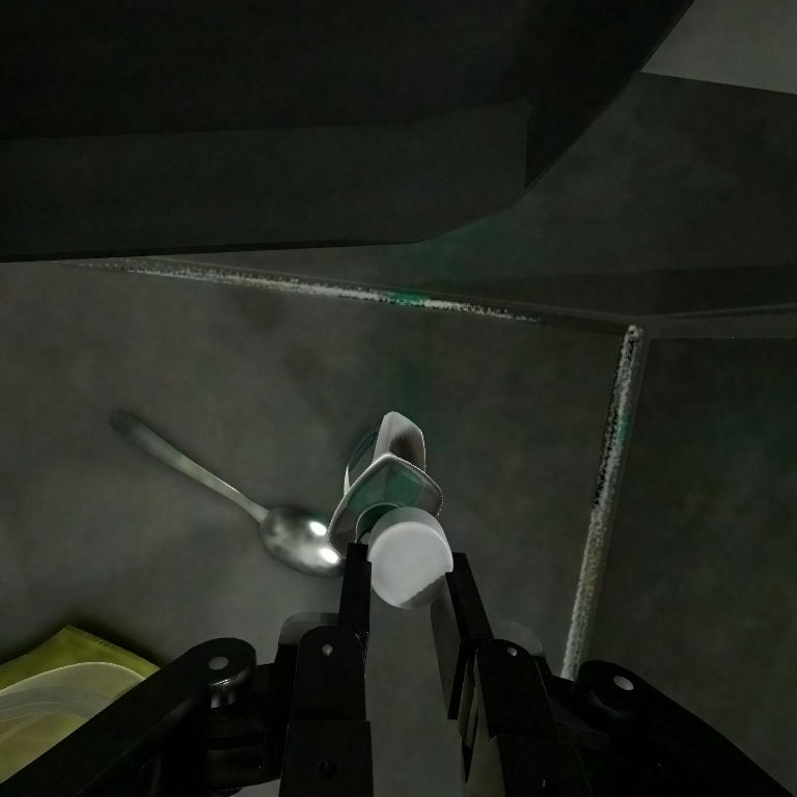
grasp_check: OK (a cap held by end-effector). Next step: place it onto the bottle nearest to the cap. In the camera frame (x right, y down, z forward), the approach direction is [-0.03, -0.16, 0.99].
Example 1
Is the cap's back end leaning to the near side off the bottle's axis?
yes

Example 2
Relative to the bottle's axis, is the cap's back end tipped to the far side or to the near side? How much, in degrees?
10° to the near side

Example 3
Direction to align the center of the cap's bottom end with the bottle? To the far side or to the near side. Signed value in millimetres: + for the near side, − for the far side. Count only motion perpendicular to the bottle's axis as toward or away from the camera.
-6.1

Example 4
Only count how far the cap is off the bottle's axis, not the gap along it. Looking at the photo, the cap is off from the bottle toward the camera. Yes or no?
Yes

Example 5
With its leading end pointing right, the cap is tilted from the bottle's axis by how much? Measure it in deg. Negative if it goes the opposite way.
0
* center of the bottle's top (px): (385, 552)
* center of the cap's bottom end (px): (407, 545)
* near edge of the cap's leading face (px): (405, 506)
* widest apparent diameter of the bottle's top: 63 px
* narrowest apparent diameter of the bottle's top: 59 px
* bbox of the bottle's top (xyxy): [354, 523, 416, 582]
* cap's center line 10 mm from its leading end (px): (408, 556)
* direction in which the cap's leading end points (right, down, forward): [-0.01, 0.01, 1.00]
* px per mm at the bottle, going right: 3.1

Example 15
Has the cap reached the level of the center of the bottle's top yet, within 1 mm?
no
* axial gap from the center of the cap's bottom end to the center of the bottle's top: 8.4 mm
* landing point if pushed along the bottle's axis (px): (406, 533)
